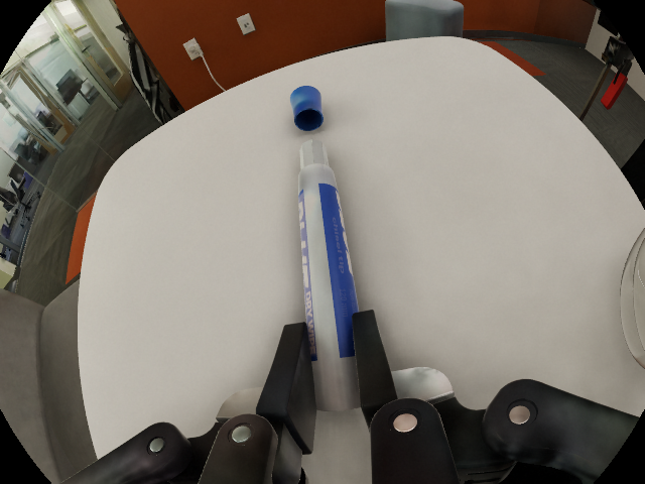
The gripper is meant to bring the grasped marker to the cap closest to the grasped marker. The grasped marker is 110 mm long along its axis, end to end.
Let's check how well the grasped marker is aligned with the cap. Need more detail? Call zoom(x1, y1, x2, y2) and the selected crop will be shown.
zoom(240, 80, 380, 220)
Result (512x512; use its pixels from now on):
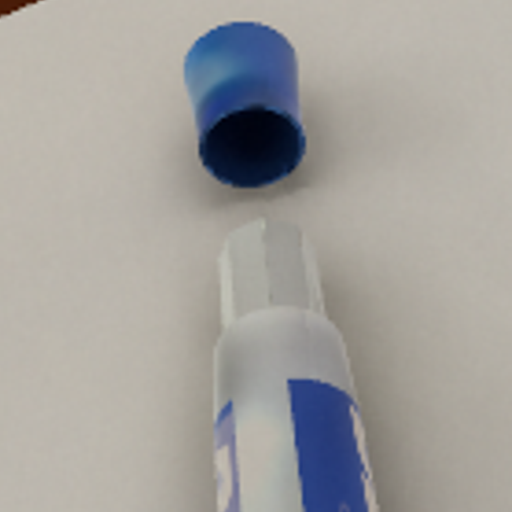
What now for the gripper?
Swing the grasped marker's tail end 2° to the far side, pivoting on its leading end. Shift the grasped marker 0.004 m to the near side. Then push it straight in.
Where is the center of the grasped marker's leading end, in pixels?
[266, 254]
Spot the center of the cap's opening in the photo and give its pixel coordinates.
[252, 147]
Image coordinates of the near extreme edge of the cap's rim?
[246, 108]
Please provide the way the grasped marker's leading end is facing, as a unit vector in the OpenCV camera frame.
[-0.10, -0.88, 0.47]
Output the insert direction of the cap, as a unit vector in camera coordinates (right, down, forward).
[-0.12, -0.89, 0.44]
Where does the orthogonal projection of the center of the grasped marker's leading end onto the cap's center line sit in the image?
[265, 232]
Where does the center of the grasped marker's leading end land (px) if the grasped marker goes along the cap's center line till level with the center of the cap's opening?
[254, 168]
